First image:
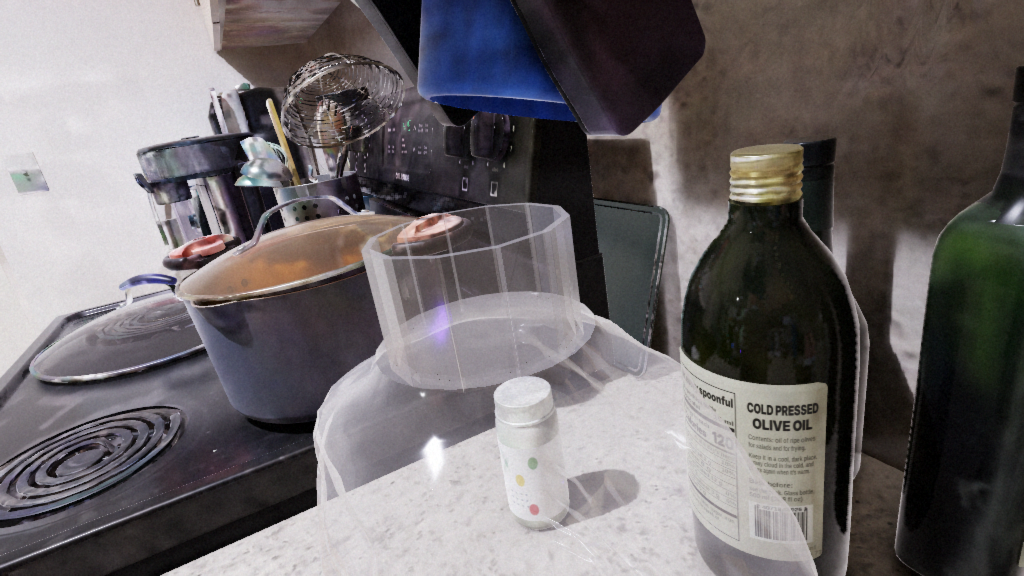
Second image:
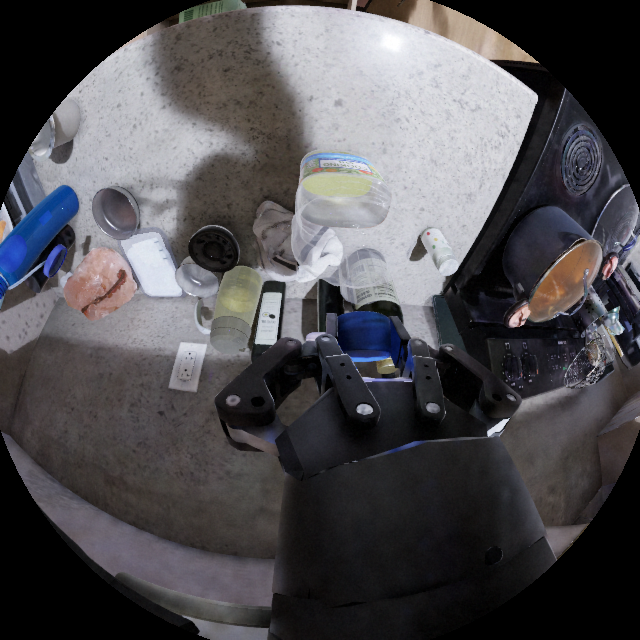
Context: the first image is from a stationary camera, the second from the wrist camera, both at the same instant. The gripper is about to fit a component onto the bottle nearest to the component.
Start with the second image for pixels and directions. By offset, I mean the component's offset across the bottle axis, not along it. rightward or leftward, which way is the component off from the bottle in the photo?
leftward
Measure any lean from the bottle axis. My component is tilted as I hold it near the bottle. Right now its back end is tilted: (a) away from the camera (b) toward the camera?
a
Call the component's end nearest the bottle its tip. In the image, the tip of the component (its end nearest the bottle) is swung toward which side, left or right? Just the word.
right
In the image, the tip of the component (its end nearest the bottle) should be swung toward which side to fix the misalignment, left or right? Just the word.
left
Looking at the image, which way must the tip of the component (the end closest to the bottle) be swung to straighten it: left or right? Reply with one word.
left
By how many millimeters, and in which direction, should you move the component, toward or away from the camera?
15.6 mm toward the camera
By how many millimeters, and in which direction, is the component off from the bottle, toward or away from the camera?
15.6 mm away from the camera
